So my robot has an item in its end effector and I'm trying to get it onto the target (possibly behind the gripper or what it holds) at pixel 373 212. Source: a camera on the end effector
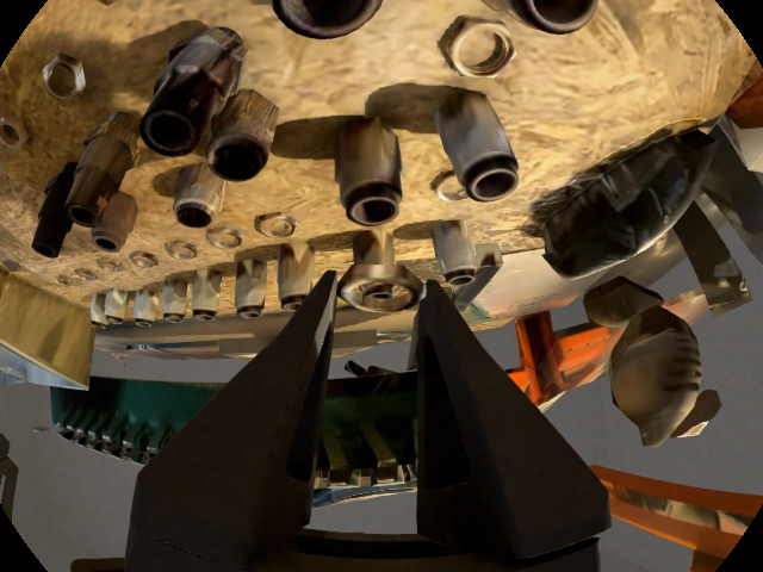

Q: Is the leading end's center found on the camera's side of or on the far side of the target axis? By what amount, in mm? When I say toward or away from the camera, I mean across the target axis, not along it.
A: camera's side, 9.3 mm
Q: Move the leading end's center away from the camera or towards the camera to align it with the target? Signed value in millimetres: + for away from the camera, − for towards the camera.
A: 9.3
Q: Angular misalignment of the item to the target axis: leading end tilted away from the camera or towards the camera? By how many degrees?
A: away, 7 deg
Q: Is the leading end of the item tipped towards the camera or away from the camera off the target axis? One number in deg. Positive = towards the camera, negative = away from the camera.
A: -7
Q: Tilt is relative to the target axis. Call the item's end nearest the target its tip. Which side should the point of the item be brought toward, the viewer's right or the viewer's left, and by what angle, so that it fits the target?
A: The viewer's left, 8°
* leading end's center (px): [380, 285]
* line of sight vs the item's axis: 63 deg
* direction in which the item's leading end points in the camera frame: [0.05, -0.89, 0.46]
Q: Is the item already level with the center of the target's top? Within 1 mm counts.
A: no
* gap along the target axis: 34.2 mm
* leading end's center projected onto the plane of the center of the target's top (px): [372, 198]
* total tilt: 11 deg
